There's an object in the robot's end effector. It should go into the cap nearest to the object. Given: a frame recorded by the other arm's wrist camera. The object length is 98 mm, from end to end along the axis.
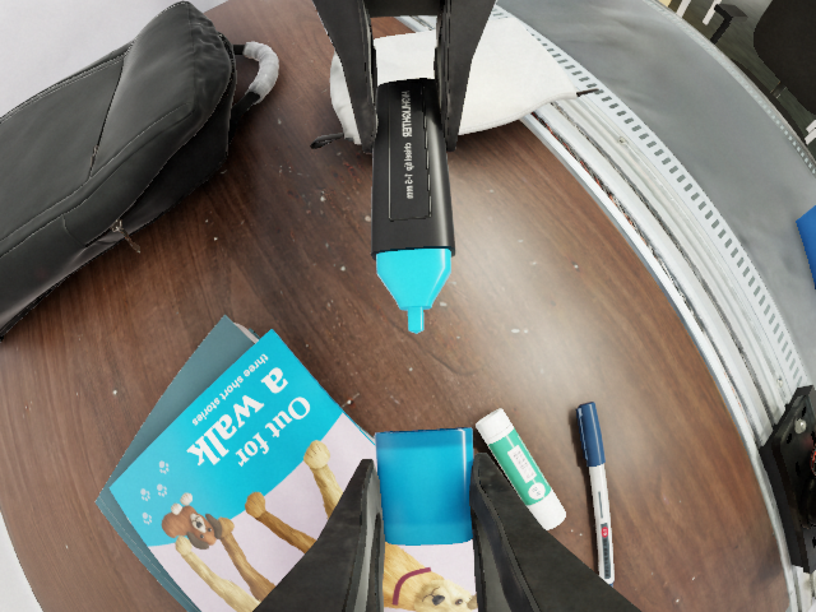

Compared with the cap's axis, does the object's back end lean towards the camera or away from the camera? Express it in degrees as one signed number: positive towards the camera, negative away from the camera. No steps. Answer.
7

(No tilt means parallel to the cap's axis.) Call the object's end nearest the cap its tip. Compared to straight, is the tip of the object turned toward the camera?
No

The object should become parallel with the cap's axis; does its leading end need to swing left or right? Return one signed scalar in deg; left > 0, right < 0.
-1

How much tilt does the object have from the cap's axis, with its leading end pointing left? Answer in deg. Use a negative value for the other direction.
1
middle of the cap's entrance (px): (423, 430)
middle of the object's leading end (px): (416, 333)
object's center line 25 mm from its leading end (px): (413, 256)
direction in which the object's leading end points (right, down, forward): [0.03, 0.98, -0.19]
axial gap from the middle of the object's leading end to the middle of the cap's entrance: 29 mm
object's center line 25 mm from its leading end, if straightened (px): (411, 259)
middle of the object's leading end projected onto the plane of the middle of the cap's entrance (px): (421, 430)
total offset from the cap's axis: 6 mm
